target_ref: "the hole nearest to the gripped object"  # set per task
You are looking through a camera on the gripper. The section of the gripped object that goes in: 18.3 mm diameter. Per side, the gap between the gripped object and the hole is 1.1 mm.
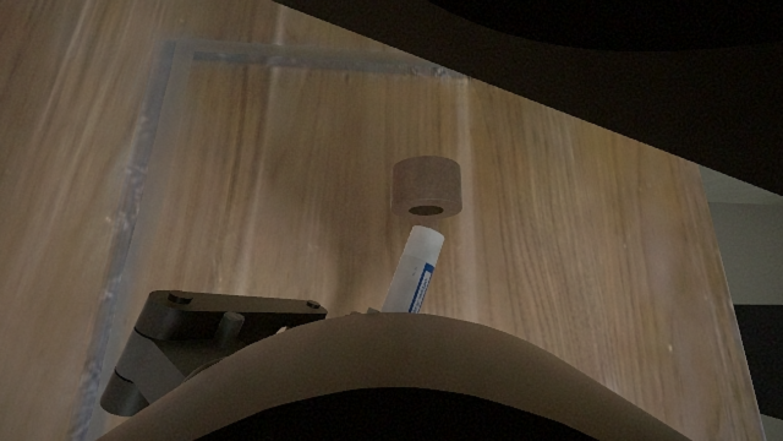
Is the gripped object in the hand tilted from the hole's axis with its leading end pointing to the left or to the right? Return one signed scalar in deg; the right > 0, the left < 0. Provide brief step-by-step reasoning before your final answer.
Leading end at (428, 232)
30 mm back along its center line: (409, 285)
If it were straight, that would be at (429, 289)
The difference has a component of 20.0 px to the left
At about 1.94 px/mm, that's 20.0 / 1.94 = 10.3 mm
Its rear end leans asin(10.3 / 30) = 20° that way, so its leading end points to the right
=> 20
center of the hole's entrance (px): (426, 210)
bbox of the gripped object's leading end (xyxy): [413, 225, 444, 239]
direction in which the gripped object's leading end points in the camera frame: [0.36, -0.90, 0.26]
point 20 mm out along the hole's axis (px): (426, 244)
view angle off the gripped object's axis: 75 deg
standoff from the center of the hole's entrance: 15.6 mm
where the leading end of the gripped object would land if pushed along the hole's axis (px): (428, 205)
